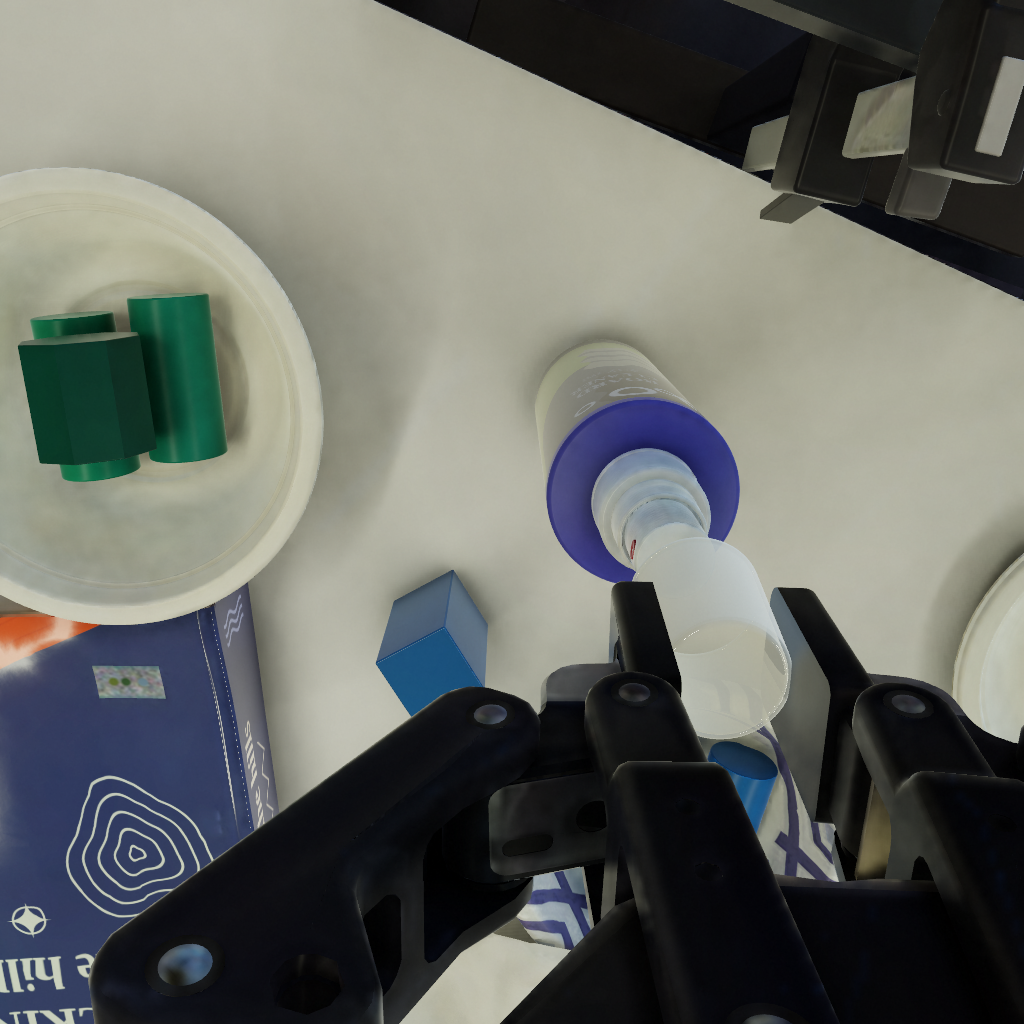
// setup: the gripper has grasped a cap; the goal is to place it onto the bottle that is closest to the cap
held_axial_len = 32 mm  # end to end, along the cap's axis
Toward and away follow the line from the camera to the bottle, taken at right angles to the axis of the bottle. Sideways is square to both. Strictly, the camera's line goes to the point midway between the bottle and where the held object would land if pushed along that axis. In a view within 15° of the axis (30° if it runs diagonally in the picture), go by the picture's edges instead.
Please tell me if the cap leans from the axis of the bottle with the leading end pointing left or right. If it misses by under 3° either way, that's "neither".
neither
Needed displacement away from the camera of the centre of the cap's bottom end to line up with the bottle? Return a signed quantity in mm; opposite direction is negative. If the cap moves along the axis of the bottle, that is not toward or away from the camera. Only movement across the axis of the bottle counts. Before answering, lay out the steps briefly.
Leading end at (694, 598), bottle at (675, 562)
Gap along the axis ≈ 26.0 mm
Pushed straight on, it lands at (672, 552)
Its miss has a component of 9.6 px toward the camera
Scale that way ≈ 4.42 px/mm
Offset = 9.6 / 4.42 = 2.2 mm
So: 2.2
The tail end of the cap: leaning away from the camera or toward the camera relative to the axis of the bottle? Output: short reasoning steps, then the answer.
If it were straight, the cap would be seen about 24° from end-on
It's seen about 26° from end-on
Its tail end leans 26 - 24 = 2° away from the camera, so its leading end points toward the camera
So: away
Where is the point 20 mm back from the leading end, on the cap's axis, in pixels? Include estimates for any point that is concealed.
(712, 647)
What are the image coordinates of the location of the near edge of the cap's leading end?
(668, 542)
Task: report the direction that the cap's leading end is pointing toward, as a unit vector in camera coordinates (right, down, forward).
[0.02, -0.33, 0.94]
